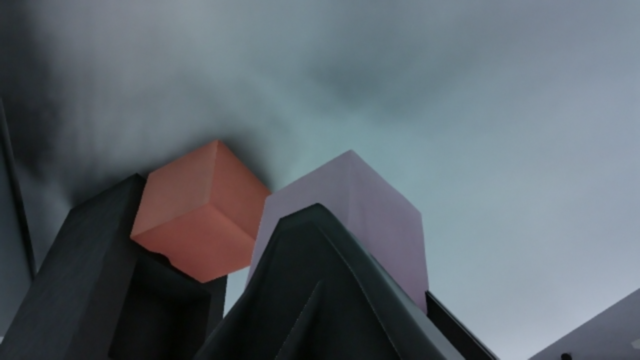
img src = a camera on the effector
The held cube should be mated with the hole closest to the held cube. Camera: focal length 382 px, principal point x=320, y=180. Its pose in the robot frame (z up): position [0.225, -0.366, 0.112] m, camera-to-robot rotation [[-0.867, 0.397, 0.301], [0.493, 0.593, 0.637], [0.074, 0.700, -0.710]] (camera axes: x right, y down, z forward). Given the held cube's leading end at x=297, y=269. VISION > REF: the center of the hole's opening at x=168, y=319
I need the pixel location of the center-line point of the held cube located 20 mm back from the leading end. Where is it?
x=348, y=249

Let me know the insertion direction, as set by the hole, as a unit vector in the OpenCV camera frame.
[-0.87, 0.40, 0.30]

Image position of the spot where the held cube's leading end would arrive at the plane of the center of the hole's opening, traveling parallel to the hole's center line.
x=167, y=319

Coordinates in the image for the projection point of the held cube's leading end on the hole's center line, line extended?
x=298, y=270

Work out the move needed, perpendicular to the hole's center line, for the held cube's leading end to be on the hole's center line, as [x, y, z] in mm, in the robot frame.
[0.0, 0.5, 0.0]

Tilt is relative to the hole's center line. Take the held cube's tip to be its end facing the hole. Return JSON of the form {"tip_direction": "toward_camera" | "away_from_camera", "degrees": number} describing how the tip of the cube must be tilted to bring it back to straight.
{"tip_direction": "toward_camera", "degrees": 16}

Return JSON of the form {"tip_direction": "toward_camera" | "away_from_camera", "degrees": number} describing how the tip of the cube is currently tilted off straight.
{"tip_direction": "away_from_camera", "degrees": 16}

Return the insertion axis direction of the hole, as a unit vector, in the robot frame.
[1.00, 0.00, 0.00]

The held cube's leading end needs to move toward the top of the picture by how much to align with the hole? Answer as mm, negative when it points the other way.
-0.3

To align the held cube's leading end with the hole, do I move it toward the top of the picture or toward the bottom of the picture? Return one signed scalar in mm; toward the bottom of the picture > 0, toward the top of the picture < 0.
+0.3

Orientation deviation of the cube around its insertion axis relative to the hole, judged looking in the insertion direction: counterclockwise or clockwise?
clockwise

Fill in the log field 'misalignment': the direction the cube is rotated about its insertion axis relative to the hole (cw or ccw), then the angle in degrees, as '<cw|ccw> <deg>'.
cw 2

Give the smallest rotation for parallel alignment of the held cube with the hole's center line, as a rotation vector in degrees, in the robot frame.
[0, -10, -13]
